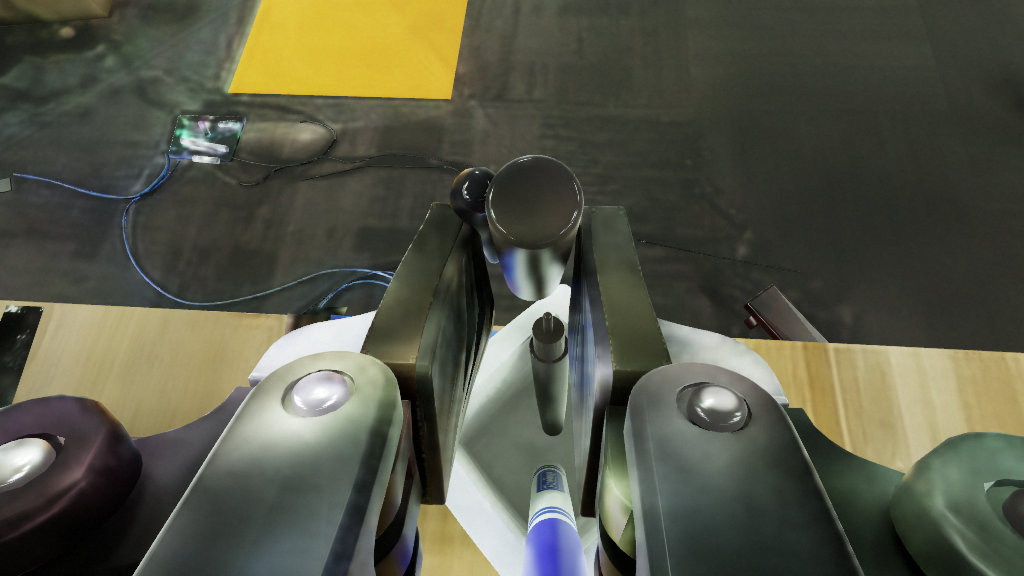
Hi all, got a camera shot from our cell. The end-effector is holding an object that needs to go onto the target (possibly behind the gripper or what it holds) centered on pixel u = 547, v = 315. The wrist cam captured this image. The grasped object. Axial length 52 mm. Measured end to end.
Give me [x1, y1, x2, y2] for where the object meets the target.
[460, 180, 640, 360]
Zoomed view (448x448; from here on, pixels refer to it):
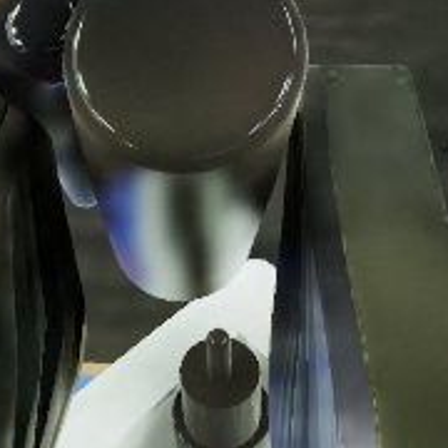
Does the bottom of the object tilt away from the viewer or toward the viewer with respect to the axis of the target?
Away
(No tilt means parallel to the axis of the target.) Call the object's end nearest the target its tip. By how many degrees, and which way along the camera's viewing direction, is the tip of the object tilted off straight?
13° away from the camera
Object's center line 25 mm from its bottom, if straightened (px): (179, 92)
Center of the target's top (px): (218, 336)
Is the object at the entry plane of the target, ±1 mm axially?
No
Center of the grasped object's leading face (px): (181, 232)
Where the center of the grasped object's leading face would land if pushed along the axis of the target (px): (182, 320)
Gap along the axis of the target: 24.5 mm
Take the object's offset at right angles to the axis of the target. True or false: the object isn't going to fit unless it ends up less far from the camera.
True
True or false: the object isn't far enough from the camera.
False
